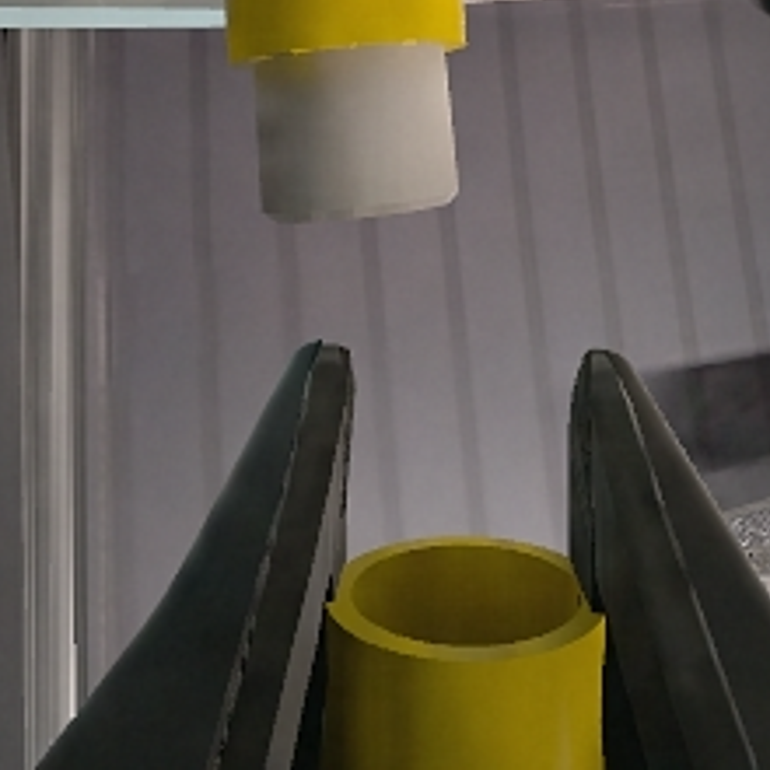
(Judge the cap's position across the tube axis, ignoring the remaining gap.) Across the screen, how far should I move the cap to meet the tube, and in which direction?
6.7 mm to the left
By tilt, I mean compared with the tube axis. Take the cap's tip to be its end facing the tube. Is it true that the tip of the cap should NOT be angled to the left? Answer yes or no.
no
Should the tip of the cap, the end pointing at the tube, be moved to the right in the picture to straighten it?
No
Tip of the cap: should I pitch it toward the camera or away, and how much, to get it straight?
Toward, 2°
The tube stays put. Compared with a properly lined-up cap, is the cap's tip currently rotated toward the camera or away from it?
The tip is rotated 2° away from the camera.
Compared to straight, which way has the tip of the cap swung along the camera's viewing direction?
Away from the camera
